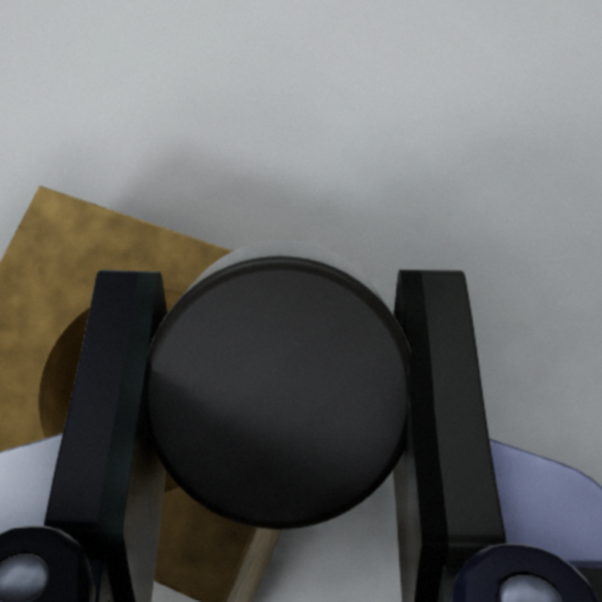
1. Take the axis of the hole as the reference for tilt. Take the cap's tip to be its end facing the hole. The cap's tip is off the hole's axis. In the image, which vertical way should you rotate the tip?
Down

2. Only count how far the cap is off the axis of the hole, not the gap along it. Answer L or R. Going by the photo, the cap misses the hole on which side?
R

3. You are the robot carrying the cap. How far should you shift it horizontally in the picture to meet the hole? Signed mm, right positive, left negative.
-21.9 mm

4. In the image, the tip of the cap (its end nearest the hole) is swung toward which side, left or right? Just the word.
left

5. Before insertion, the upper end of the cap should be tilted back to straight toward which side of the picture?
Left

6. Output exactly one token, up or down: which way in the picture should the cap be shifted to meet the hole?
down
